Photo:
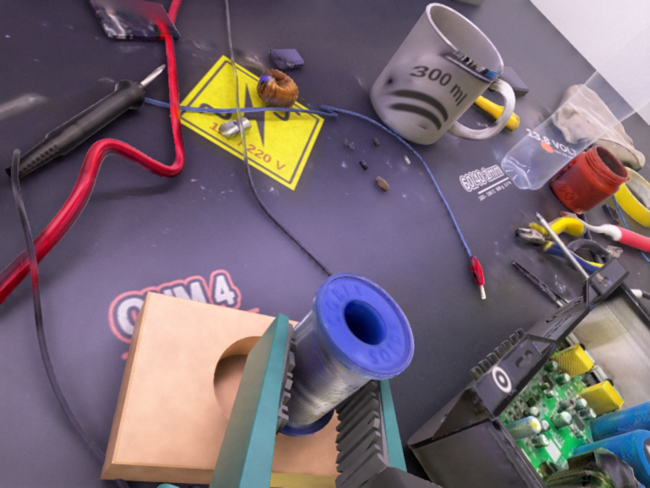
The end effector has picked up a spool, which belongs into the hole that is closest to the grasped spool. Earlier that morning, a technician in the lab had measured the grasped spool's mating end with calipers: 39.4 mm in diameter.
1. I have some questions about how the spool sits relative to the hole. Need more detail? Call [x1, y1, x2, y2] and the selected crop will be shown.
[120, 208, 400, 488]
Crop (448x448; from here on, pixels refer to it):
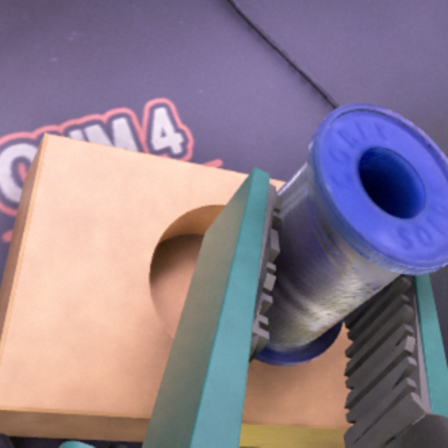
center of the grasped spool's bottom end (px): (274, 288)
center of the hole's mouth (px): (228, 280)
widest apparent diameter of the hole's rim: 162 px
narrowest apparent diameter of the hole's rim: 147 px
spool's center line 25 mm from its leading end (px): (325, 241)
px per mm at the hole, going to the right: 3.5
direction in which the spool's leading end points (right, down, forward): [-0.52, 0.62, 0.58]
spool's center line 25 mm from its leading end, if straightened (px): (319, 253)
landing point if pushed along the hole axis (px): (247, 308)
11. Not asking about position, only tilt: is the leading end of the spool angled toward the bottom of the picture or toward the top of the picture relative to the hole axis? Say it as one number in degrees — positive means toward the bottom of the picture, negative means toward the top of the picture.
7.9
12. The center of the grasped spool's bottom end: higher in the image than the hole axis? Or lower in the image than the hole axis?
lower
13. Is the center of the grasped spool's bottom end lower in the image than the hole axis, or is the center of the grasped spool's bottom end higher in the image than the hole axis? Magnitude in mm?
6.7 mm lower
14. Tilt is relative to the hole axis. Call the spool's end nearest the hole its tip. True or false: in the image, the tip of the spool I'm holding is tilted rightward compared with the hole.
False
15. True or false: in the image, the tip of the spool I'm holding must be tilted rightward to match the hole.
True
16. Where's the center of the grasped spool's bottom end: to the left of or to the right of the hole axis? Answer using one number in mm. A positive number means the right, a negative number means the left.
6.2
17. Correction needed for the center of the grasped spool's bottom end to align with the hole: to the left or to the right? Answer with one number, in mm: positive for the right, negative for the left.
-6.2
